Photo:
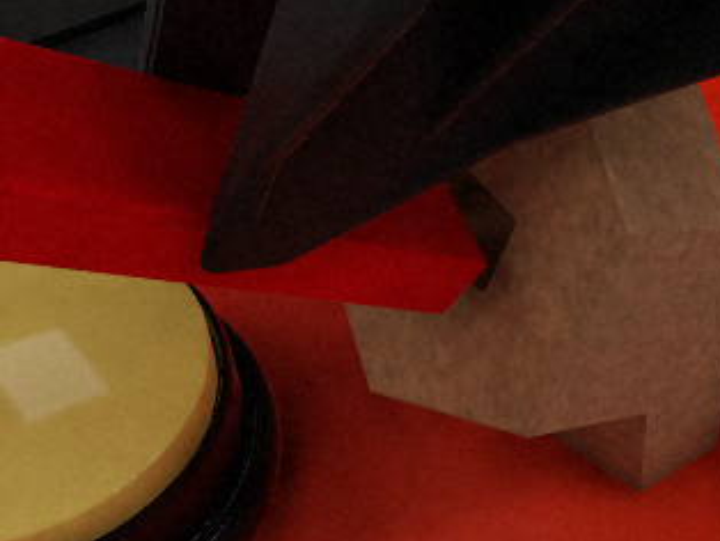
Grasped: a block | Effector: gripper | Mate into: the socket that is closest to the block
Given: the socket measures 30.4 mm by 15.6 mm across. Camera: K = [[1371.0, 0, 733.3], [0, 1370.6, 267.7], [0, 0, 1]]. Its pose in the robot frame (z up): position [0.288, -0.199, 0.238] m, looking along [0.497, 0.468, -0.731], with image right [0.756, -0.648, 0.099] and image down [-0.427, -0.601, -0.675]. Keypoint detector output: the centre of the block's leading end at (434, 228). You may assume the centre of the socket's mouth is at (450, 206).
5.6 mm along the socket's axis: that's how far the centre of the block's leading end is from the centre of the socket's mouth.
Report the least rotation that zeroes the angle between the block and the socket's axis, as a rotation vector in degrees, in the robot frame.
[2, -10, 3]

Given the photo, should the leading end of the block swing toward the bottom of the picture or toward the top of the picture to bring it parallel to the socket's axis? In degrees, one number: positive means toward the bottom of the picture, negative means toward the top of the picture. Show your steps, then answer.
Leading end at (434, 228)
50 mm back along its center line: (170, 178)
If it were straight, that would be at (157, 240)
The difference has a component of 60.9 px toward the top of the picture
At about 7.06 px/mm, that's 60.9 / 7.06 = 8.6 mm
Its tail end leans asin(8.6 / 50) = 10° that way, so its leading end points toward the bottom of the picture
Answer: -10

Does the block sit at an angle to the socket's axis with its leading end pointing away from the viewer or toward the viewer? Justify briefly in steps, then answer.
If it were straight, the block would be seen about 51° from end-on
It's seen about 48° from end-on
Its tail end leans 51 - 48 = 3° toward the viewer, so its leading end points away from the viewer
Answer: away

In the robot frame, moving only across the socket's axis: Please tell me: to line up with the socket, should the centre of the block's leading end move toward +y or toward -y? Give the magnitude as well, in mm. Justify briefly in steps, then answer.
Move toward the bottom of the picture ≈ -3.7 mm, along [-0.38, -0.60, -0.70]
Move away from the viewer ≈ 2.3 mm, along [-0.29, 0.80, -0.53]
y: -3.7 × -0.6 + 2.3 × 0.8 = 4.1 mm
Answer: 4.1 mm +y

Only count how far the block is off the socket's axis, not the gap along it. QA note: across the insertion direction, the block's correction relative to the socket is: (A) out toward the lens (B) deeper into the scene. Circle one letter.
B

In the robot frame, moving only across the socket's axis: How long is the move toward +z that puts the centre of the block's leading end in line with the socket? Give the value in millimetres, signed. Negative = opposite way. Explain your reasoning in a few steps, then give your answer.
Move toward the bottom of the picture ≈ -3.7 mm, along [-0.38, -0.60, -0.70]
Move away from the viewer ≈ 2.3 mm, along [-0.29, 0.80, -0.53]
z: -3.7 × -0.7 + 2.3 × -0.53 = 1.4 mm
Answer: 1.4

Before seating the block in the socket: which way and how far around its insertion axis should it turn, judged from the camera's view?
counterclockwise 12°
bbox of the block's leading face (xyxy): [381, 141, 493, 318]
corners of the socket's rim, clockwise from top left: (420, 121), (517, 221), (482, 294), (389, 192)
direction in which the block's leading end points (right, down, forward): [0.57, 0.12, 0.81]
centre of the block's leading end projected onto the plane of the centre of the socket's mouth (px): (460, 227)
